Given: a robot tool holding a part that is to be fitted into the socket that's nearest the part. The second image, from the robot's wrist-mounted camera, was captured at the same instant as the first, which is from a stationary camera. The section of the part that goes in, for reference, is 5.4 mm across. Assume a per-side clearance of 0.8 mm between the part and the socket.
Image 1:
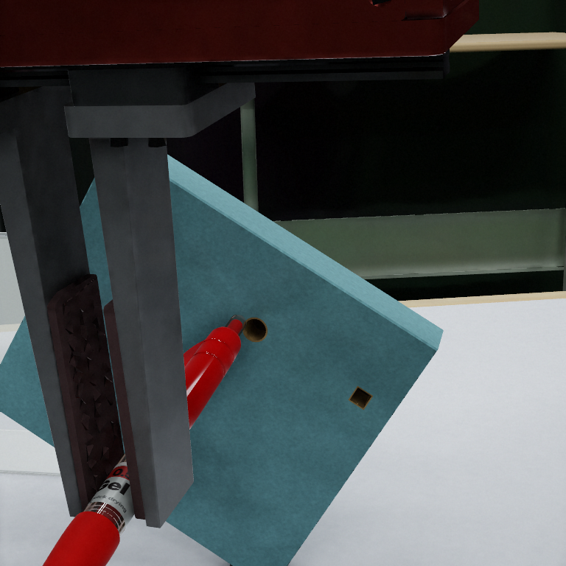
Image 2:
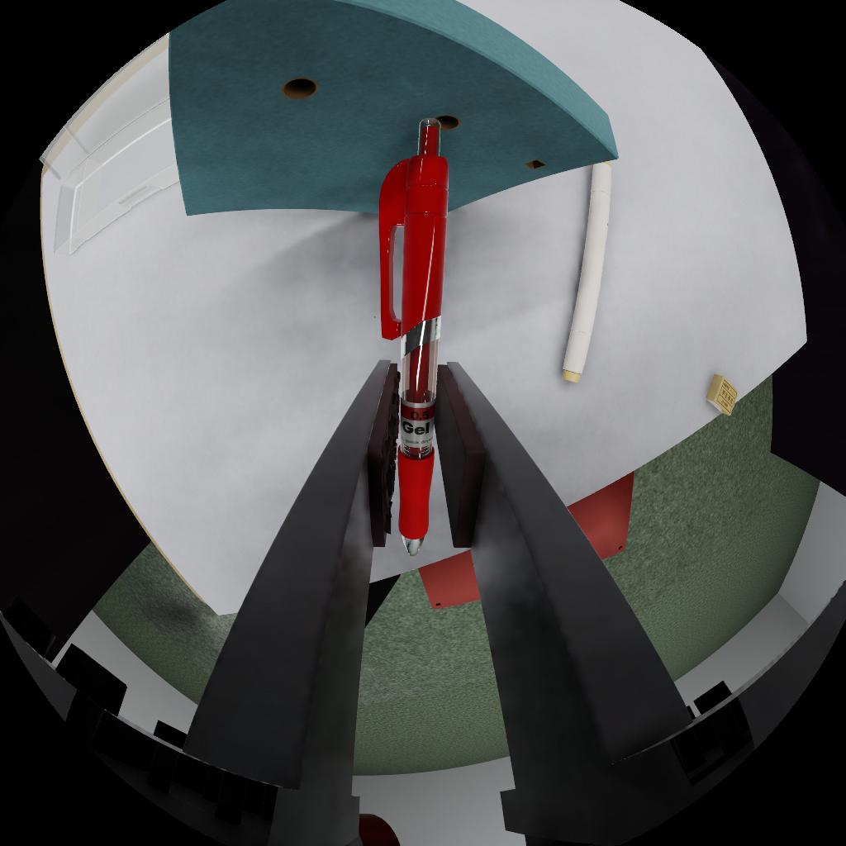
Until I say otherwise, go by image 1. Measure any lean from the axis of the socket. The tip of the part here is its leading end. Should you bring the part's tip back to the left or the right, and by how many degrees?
The left, 4.0°

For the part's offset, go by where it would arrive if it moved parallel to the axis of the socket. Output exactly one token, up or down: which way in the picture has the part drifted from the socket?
up

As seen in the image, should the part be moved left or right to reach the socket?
Right

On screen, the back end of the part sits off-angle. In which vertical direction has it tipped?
Down
